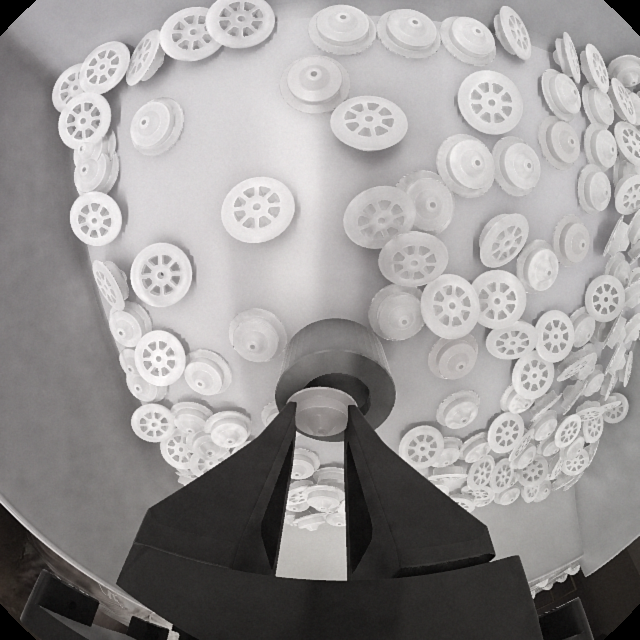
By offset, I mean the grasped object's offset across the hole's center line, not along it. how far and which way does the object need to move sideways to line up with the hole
5.6 mm right
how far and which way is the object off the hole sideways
5.6 mm left
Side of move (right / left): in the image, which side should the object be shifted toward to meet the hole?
Right
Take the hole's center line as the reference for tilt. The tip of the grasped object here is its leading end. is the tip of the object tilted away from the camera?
no
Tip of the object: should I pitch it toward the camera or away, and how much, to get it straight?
Away, 12°
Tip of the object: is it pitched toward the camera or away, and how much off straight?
Toward, 12°
